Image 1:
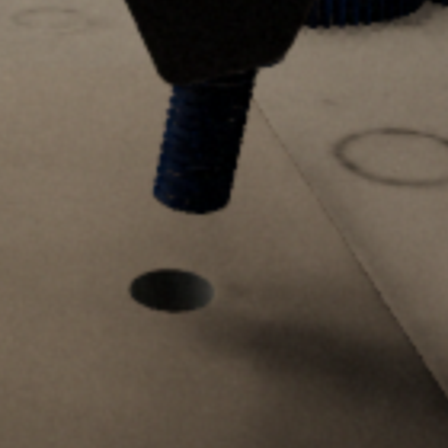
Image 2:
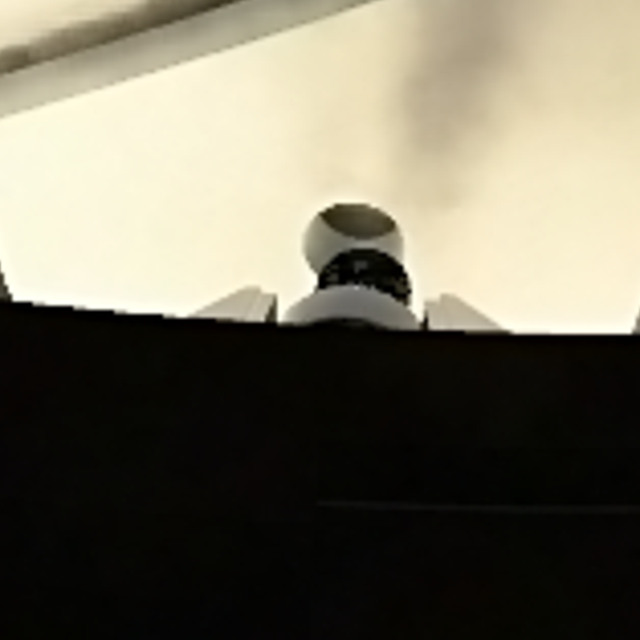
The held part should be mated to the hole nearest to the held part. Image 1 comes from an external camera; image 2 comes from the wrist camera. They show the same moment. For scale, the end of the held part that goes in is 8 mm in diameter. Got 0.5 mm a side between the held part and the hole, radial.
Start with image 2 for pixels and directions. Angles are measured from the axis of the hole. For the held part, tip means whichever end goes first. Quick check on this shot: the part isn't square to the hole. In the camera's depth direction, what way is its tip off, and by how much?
Away from the camera, 9°
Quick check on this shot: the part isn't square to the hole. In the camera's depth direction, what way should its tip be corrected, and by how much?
Toward the camera, 9°
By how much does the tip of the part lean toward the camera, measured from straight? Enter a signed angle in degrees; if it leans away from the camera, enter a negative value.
-9°
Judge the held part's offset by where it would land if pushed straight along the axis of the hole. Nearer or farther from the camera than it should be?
nearer
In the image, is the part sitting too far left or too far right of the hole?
Right
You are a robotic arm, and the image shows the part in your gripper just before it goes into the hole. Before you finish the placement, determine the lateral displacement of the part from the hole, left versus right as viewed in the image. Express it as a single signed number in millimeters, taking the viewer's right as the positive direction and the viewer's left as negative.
+2 mm
